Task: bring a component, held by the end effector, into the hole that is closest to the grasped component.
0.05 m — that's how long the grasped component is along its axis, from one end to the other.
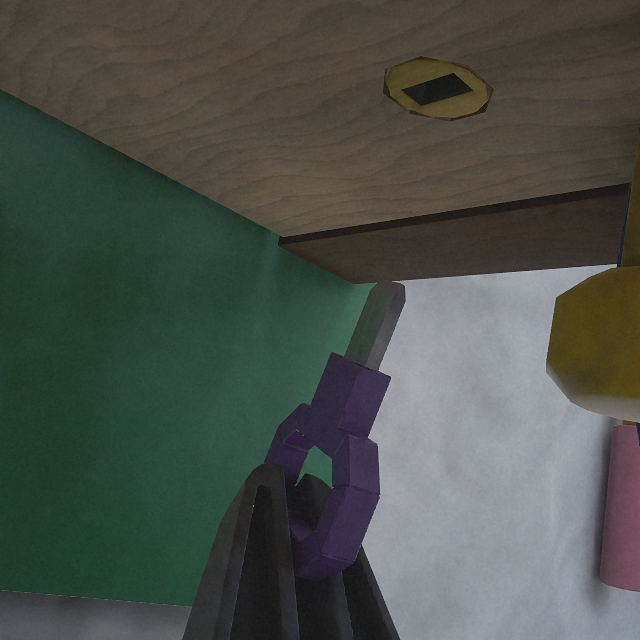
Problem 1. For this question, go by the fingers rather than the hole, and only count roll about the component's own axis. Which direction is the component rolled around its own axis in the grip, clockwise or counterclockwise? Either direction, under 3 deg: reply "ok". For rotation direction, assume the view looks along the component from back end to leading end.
clockwise
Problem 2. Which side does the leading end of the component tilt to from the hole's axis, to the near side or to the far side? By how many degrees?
near side, 11 deg
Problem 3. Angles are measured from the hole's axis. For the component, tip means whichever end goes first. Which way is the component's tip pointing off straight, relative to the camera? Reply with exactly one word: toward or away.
toward
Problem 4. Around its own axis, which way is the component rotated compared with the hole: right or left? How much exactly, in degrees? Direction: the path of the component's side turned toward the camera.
left, 19 deg
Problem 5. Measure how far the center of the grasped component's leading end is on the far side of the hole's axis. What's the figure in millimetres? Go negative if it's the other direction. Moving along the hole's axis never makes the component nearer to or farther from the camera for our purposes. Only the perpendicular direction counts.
4.8
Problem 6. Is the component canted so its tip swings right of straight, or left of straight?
Right
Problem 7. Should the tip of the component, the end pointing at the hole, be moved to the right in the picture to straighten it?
No
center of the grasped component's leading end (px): (392, 282)
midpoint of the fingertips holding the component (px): (282, 488)
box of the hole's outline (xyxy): [407, 75, 469, 103]
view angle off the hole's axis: 59 deg
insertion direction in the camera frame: [0.23, -0.95, 0.22]
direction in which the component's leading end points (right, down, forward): [0.37, -0.93, 0.01]
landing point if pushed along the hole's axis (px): (432, 103)
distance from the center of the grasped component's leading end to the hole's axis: 4.8 mm
